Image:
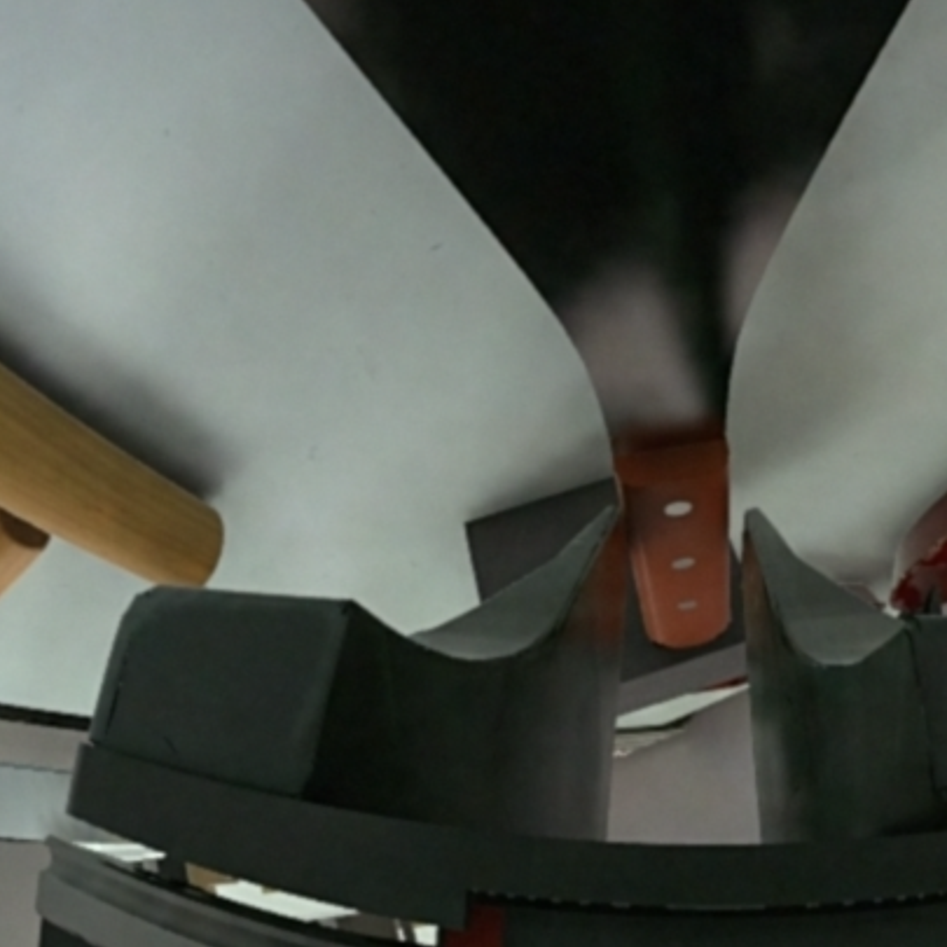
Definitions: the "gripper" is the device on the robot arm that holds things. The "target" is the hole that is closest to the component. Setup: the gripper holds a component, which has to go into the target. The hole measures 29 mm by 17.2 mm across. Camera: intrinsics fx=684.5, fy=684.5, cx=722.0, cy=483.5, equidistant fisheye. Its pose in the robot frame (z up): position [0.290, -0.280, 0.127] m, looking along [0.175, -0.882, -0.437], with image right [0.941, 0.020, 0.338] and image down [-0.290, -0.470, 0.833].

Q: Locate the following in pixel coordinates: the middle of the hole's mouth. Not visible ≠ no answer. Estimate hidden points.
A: [687, 615]
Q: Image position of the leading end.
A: [687, 624]
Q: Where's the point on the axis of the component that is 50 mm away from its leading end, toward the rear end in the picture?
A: [681, 570]
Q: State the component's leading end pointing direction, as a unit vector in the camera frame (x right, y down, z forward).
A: [-0.02, 0.48, 0.88]
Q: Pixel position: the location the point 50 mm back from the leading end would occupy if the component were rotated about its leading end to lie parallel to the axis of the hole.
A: [681, 572]
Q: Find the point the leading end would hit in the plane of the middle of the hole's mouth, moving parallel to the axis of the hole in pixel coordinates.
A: [687, 625]
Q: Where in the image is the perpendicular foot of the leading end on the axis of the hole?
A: [687, 614]
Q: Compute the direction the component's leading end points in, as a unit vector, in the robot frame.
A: [0.00, -1.00, 0.01]
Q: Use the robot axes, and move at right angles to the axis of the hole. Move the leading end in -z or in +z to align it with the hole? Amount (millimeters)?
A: -z, 3.5 mm
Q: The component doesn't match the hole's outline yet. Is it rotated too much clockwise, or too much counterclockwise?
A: It's rotated too much clockwise.
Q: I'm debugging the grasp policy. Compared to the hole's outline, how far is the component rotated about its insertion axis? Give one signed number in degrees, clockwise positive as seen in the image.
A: 9°
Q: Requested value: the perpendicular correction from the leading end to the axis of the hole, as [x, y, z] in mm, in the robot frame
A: [1.1, 0.0, -3.5]
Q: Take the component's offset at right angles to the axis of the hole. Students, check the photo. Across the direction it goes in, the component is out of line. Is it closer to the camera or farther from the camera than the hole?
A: Closer
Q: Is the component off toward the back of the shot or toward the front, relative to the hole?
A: Toward the front
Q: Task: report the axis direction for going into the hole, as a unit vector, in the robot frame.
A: [0.00, -1.00, 0.00]
